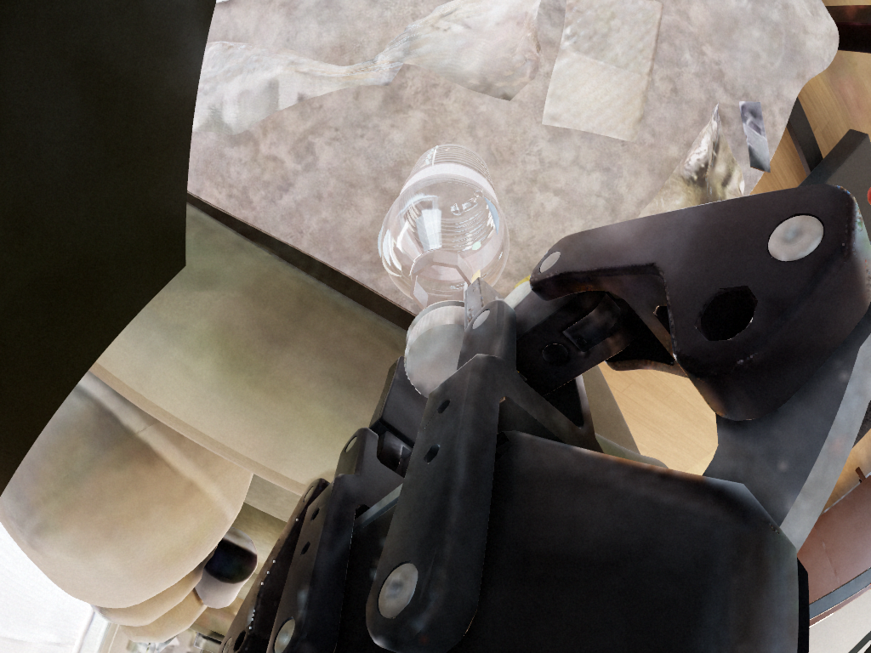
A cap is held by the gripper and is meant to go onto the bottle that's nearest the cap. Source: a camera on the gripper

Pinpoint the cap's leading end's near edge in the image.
(456, 299)

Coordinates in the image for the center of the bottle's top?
(440, 289)

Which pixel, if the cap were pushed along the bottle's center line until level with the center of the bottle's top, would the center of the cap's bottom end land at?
(454, 297)

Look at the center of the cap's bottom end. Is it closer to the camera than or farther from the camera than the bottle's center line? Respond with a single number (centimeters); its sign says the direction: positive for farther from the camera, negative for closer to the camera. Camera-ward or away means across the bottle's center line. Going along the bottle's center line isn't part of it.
0.33

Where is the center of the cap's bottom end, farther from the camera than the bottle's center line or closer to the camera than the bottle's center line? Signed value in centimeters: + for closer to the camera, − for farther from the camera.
-0.33

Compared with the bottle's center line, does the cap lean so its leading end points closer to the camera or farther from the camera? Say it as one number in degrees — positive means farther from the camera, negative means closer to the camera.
12

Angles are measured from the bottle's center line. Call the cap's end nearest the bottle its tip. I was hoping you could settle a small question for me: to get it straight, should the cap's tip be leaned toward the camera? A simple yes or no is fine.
Yes

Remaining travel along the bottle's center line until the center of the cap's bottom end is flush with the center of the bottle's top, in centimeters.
3.07 cm

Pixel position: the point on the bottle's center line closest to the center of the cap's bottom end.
(436, 335)

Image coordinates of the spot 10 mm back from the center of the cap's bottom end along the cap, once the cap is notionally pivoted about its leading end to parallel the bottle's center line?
(452, 363)

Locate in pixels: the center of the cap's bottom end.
(452, 344)
